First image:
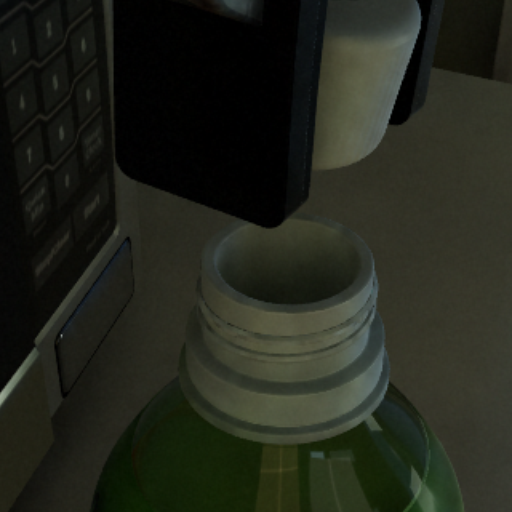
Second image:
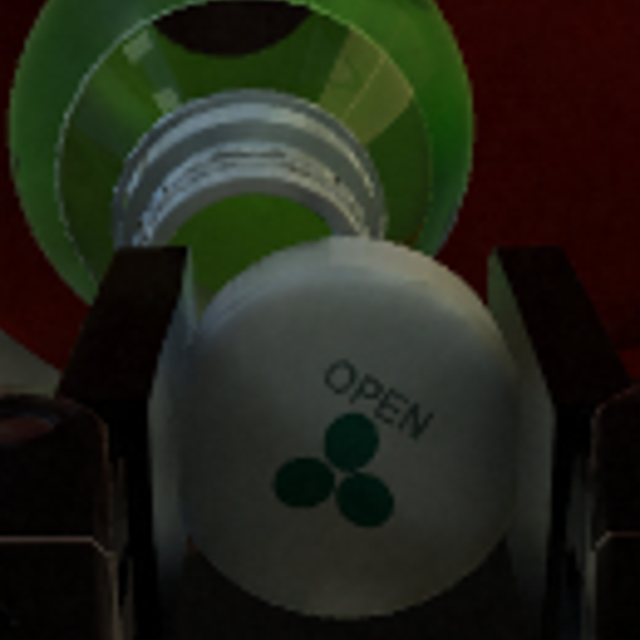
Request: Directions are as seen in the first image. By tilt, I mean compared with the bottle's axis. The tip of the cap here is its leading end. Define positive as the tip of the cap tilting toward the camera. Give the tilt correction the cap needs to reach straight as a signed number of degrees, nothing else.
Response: 2

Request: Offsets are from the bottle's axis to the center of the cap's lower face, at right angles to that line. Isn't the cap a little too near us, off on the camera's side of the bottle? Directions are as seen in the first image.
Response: Yes

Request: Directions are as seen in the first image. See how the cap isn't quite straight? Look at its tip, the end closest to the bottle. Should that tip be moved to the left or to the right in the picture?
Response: Right

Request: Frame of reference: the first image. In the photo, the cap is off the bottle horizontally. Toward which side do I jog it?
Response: The right side

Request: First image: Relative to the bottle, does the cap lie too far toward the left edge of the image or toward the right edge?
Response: It lies too far toward the left edge.

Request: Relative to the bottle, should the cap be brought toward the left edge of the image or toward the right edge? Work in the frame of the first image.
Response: It should be brought toward the right edge.
